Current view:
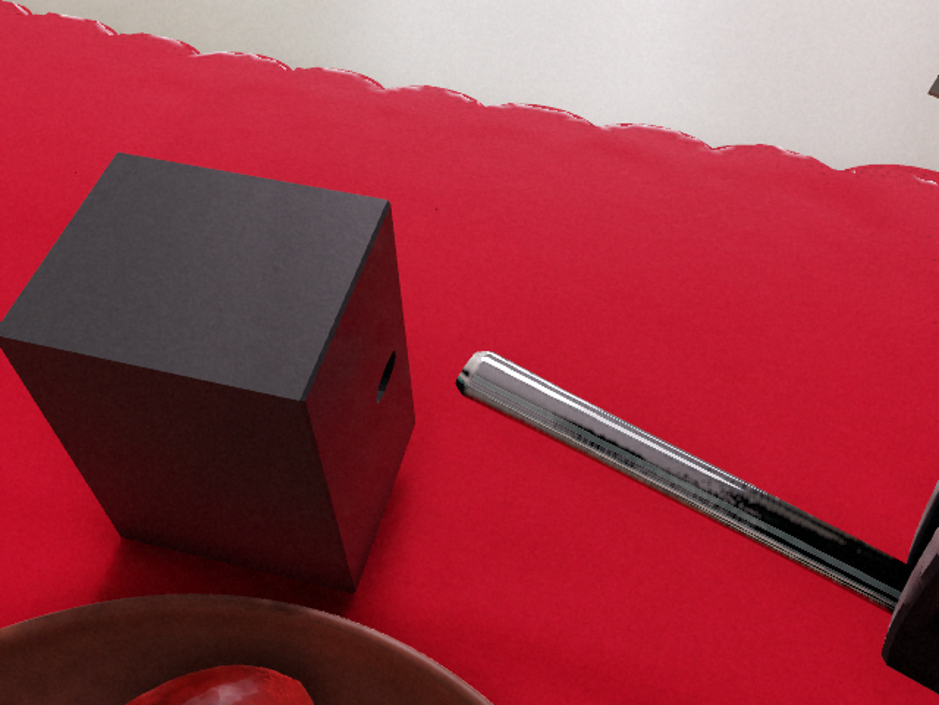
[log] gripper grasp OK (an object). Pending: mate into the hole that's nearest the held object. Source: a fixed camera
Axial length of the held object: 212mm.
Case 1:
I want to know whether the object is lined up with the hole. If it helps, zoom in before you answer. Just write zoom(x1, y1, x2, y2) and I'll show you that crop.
zoom(250, 150, 640, 540)
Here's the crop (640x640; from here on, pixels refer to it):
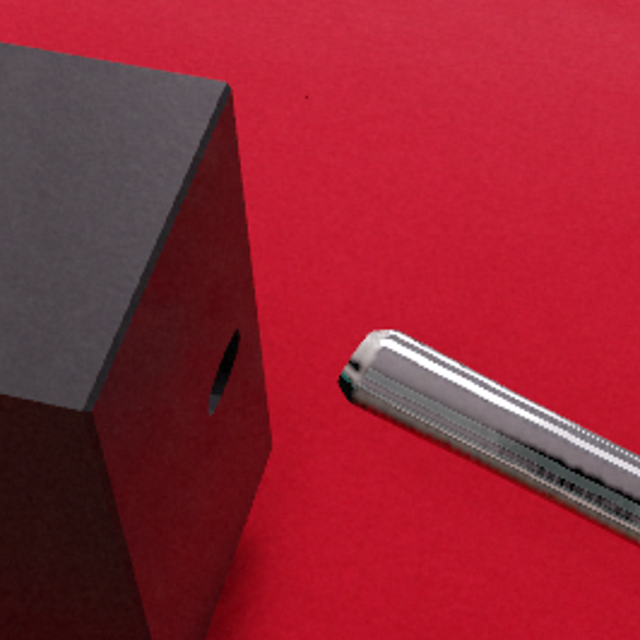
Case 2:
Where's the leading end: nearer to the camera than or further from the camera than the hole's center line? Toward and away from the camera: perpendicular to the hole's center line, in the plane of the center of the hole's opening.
Nearer
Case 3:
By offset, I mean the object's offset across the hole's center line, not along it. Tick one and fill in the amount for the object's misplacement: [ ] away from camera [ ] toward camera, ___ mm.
Toward camera, 4.2 mm
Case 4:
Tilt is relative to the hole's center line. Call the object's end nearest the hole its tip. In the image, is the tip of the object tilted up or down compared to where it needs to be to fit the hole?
up
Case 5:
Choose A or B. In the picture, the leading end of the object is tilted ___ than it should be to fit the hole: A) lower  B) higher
B
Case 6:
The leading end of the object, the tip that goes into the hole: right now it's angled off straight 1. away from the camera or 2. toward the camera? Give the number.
1
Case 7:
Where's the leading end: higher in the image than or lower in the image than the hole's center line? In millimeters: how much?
Higher, 4.5 mm
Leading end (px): [355, 356]
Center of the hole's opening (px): [224, 371]
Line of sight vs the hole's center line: 75.9 degrees
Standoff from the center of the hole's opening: 15.2 mm
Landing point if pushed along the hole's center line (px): [223, 330]
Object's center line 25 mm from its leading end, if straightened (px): [580, 402]
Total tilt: 16.5 degrees
